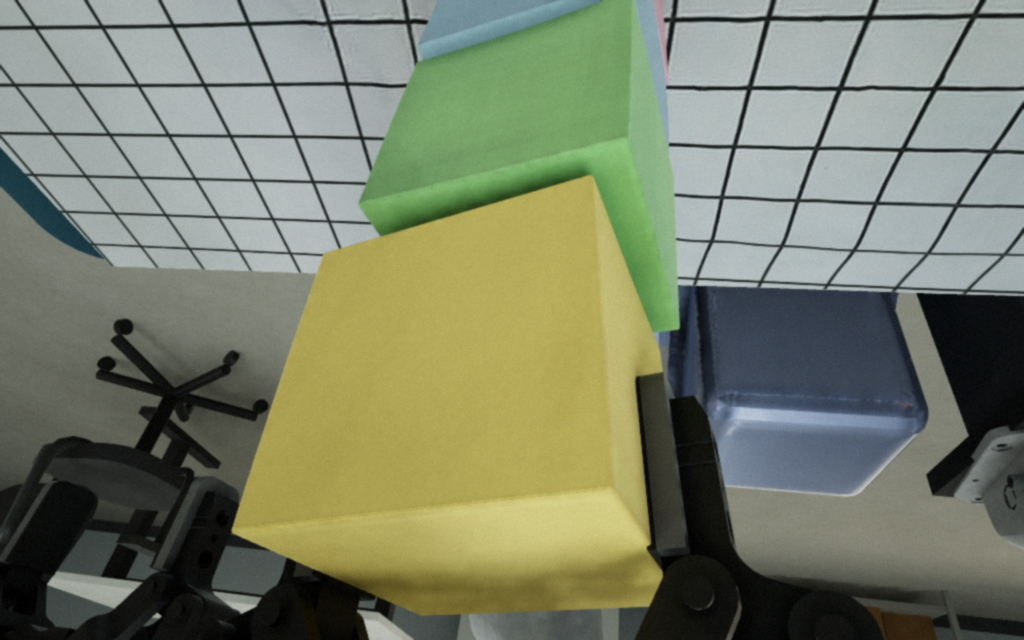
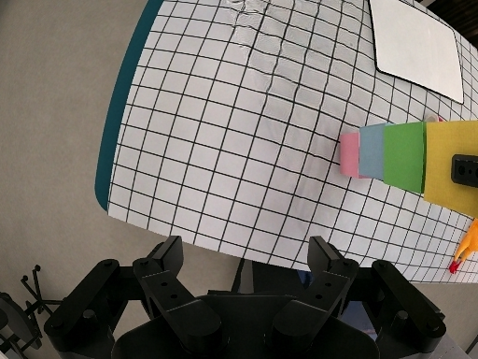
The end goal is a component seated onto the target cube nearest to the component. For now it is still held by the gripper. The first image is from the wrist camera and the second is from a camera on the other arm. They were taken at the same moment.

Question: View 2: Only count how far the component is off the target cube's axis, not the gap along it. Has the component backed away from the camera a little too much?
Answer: No
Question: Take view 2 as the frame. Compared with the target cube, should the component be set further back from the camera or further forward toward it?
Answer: Further back
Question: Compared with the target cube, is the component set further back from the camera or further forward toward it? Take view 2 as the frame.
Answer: Further forward
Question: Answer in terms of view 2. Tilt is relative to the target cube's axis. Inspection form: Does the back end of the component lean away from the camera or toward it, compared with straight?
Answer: The back end leans 5° away from the camera.
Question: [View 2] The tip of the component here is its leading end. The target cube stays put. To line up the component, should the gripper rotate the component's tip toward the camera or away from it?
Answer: Rotate the tip 5° away from the camera.
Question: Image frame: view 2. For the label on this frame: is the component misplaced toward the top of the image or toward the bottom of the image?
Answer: Bottom
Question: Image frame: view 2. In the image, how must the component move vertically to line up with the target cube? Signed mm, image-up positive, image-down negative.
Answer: +3.0 mm
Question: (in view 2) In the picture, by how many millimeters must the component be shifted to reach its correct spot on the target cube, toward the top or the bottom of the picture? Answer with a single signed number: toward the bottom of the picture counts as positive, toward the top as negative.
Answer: -3.0 mm
